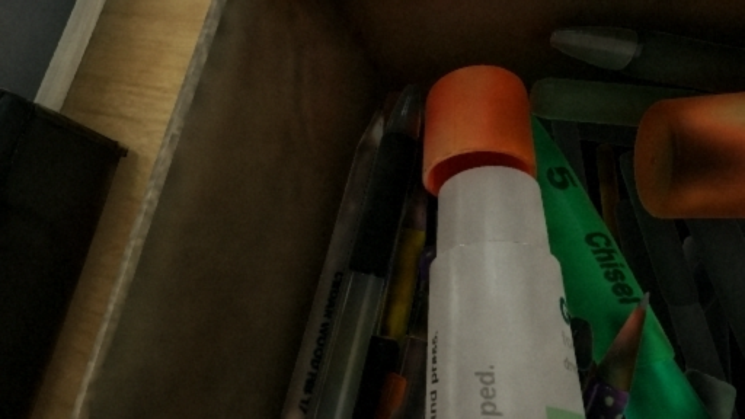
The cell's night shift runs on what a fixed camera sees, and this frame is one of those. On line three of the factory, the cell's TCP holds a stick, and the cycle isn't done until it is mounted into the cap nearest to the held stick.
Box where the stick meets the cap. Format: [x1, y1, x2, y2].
[335, 9, 745, 419]
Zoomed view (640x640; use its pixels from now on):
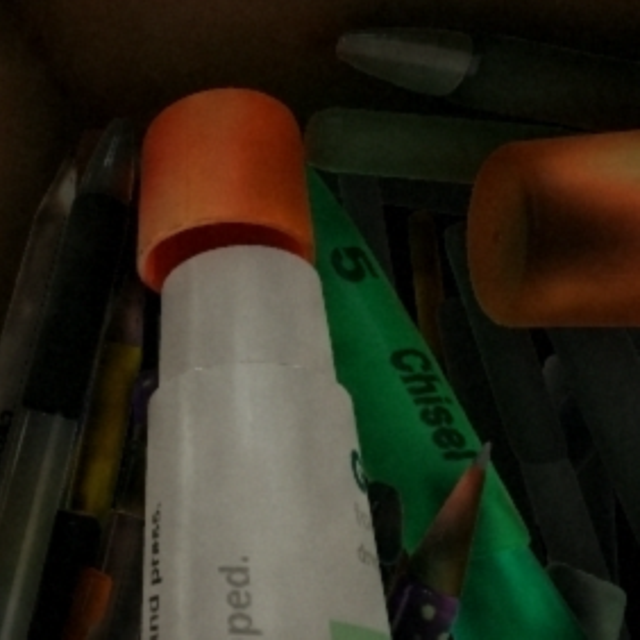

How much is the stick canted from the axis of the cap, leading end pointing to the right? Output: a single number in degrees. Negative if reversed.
-1

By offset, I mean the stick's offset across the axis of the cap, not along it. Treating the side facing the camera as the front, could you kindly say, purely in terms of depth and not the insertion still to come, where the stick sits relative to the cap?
Behind it

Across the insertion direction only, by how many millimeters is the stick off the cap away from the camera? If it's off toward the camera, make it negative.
+2.3 mm

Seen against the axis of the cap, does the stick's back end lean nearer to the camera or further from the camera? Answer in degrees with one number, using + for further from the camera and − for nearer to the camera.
-7

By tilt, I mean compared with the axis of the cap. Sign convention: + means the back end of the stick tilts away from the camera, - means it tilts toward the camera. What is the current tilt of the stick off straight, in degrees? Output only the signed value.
-7

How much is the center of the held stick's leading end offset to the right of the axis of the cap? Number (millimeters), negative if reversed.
+2.1

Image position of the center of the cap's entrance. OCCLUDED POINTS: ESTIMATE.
[223, 267]

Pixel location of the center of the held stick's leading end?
[238, 294]

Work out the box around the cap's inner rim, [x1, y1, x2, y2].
[145, 222, 306, 304]

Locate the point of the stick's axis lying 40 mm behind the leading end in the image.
[256, 569]

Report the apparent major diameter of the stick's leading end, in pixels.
159 px

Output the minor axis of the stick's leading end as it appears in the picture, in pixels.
89 px

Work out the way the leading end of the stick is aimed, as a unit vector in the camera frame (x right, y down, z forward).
[0.10, -0.83, 0.55]

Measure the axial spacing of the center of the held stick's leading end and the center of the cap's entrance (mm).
3.6 mm

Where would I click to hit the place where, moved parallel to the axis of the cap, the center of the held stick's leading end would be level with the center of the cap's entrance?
[237, 274]

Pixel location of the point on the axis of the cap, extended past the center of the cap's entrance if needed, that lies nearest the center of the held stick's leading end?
[224, 288]

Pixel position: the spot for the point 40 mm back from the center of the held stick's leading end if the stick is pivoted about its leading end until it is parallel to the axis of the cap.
[252, 576]
